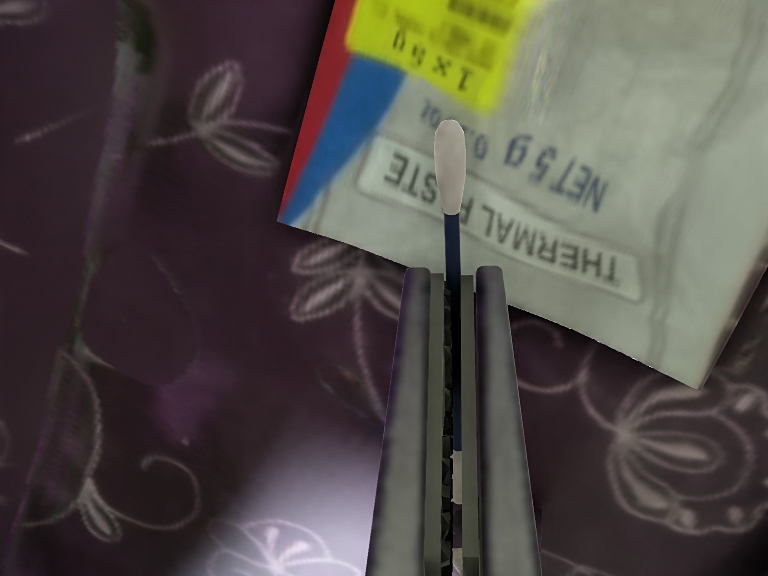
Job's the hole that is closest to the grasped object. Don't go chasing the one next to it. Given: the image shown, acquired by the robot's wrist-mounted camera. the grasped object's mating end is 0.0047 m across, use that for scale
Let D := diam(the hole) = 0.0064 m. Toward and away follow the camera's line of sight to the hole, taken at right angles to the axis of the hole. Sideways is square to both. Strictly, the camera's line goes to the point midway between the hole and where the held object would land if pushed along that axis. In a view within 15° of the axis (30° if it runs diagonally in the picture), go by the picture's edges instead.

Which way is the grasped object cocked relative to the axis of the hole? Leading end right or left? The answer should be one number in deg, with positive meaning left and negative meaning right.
20
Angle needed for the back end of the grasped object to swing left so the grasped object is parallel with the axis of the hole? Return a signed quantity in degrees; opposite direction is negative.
20
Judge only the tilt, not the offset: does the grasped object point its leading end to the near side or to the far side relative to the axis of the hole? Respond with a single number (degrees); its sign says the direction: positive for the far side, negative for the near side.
10
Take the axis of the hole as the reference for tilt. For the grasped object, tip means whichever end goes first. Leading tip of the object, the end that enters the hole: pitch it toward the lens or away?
Toward the lens
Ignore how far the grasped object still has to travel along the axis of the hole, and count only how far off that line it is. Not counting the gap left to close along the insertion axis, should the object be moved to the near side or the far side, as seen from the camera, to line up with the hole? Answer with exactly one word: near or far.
near
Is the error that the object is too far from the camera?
Yes
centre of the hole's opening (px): [463, 521]
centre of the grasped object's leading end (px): [459, 501]
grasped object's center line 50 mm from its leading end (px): [453, 293]
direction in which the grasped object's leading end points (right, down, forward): [0.07, 0.80, 0.59]
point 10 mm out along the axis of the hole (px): [441, 488]
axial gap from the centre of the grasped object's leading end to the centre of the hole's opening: 1.6 mm
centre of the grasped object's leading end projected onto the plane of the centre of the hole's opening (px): [462, 506]
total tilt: 22°
